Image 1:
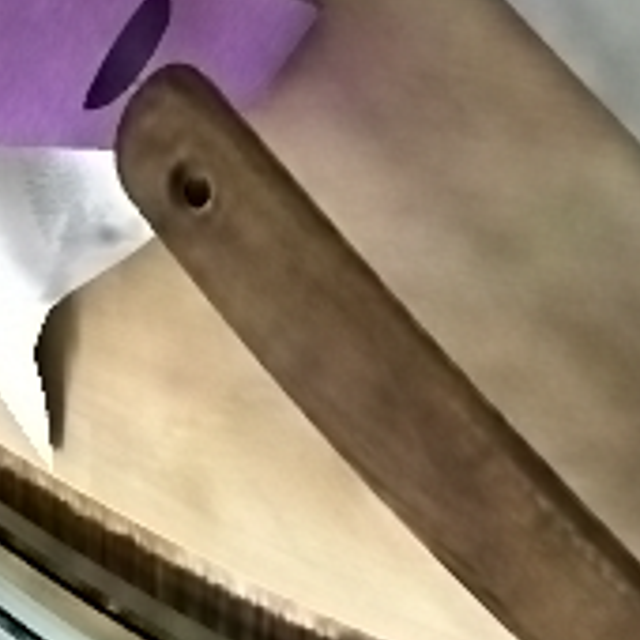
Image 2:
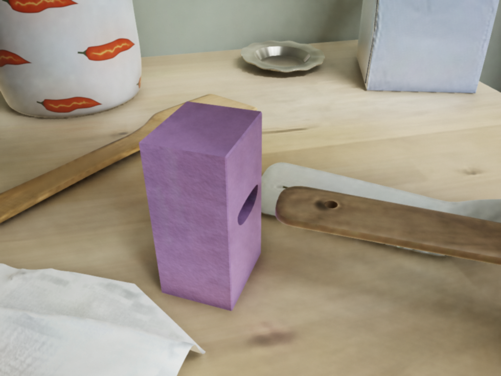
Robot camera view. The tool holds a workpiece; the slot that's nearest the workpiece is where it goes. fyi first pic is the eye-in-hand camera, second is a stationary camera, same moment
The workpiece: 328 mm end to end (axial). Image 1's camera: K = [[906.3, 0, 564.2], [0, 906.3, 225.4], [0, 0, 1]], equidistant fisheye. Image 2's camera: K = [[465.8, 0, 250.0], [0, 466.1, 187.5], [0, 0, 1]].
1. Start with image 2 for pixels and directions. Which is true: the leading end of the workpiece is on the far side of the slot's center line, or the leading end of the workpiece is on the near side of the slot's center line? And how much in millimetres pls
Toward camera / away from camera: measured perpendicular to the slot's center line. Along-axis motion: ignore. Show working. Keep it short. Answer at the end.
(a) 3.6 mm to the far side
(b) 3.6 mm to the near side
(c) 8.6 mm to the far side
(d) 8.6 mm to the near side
Image 2: leading end at (278, 203), slot at (248, 206)
Image 1: leading end at (147, 102), slot at (131, 53)
Let g be the gap along the axis, d the offset away from image 2's camera, and s the offset downward in image 2
s ≈ -3.9 mm
In image 2 it looks 13.7 mm out along the axis: 0.96 g + 0.27 d = 13.7
In image 1 it looks -3.1 mm across the axis (right is positive): 0.99 d - 0.12 s = -3.1
Solving: g = 15.3 mm, d = -3.6 mm
Final answer: b

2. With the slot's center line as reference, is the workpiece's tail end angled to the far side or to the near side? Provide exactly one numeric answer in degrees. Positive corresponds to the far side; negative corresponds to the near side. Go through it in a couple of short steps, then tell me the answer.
If it were straight, the workpiece would be seen about 78° from end-on
It's seen about 78° from end-on
Its tail end leans 78 - 78 = 0°
Final answer: 0
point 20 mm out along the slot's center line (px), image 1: (180, 118)
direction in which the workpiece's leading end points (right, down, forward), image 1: [-0.69, -0.68, 0.22]
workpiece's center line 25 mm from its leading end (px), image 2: (331, 214)
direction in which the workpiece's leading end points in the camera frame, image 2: [-0.95, -0.17, 0.27]
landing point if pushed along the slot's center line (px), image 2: (247, 198)
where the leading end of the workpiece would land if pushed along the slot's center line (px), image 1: (110, 52)
